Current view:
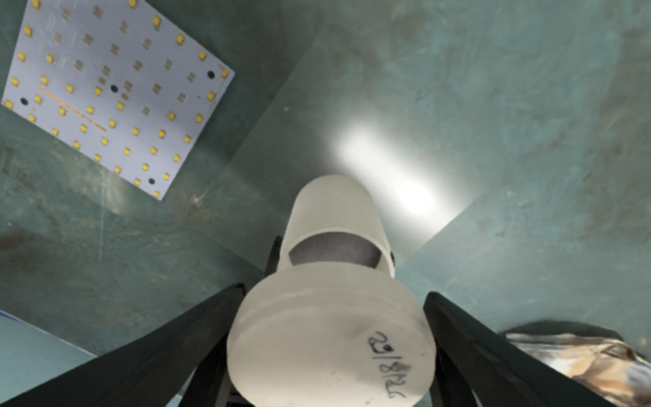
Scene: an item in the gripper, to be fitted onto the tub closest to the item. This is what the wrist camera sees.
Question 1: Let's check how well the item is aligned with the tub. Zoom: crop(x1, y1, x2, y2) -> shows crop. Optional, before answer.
crop(200, 57, 550, 407)
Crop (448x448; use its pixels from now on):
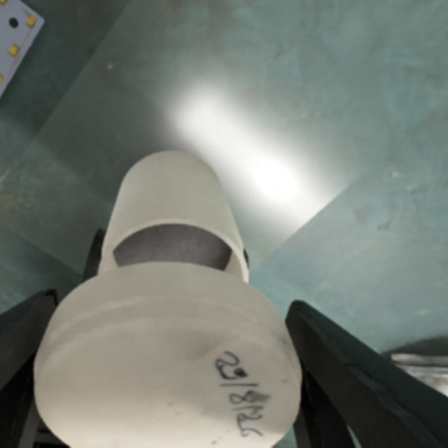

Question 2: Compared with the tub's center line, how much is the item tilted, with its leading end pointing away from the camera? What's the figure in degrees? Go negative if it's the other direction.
-5

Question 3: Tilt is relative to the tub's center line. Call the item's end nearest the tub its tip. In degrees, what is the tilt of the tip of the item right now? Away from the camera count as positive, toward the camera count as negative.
-5°
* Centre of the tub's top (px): (173, 284)
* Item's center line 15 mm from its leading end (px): (166, 409)
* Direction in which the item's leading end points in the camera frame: [0.03, -0.49, 0.87]

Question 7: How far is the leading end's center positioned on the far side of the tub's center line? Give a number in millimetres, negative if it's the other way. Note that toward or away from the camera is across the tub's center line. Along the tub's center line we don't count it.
-4.5

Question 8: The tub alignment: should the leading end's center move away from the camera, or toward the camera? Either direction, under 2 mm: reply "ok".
Away
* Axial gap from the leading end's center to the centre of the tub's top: 31.9 mm
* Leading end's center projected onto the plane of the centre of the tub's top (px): (166, 273)
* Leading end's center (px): (166, 350)
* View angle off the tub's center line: 40°
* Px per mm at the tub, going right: 2.8
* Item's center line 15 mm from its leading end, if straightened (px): (166, 406)
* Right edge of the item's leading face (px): (286, 351)
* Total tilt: 5°
